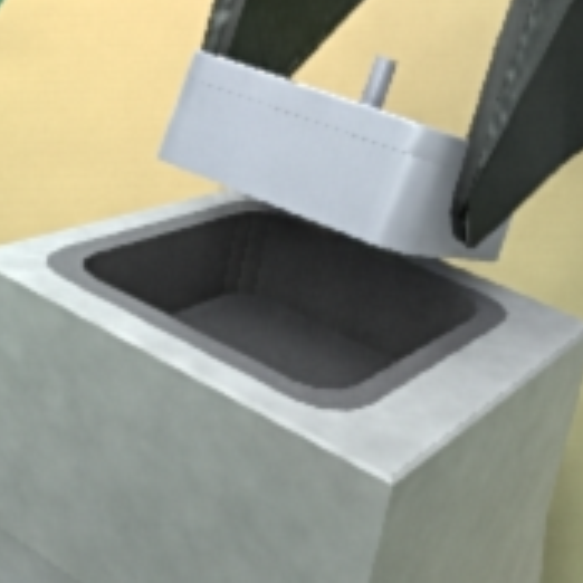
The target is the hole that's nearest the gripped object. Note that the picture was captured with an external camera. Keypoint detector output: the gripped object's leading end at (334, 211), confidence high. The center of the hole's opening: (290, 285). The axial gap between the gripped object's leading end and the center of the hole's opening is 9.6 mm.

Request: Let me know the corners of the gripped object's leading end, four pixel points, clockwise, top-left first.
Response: (140, 152), (290, 180), (507, 263), (396, 253)
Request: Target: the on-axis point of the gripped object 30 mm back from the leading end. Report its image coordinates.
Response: (385, 63)
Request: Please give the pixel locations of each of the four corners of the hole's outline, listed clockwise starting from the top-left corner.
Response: (63, 261), (261, 206), (491, 307), (331, 400)
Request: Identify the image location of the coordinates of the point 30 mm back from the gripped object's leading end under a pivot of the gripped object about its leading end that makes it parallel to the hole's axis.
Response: (367, 61)
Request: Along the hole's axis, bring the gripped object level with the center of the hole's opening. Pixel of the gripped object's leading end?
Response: (324, 257)
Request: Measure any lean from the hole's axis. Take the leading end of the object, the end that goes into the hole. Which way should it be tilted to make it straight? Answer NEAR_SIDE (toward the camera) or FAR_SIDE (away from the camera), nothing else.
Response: FAR_SIDE
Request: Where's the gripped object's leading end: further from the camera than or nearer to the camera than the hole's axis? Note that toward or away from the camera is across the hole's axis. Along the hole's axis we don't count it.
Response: further
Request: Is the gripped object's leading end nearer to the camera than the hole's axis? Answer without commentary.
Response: no
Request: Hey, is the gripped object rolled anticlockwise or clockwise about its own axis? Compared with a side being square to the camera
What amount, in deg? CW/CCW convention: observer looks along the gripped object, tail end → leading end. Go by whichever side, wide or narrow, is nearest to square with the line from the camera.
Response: clockwise, 29°
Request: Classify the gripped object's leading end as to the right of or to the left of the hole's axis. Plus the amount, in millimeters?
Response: right, 5 mm
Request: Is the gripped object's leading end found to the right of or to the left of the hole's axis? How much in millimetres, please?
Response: right, 5 mm
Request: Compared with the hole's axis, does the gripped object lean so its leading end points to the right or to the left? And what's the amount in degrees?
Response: left, 7°
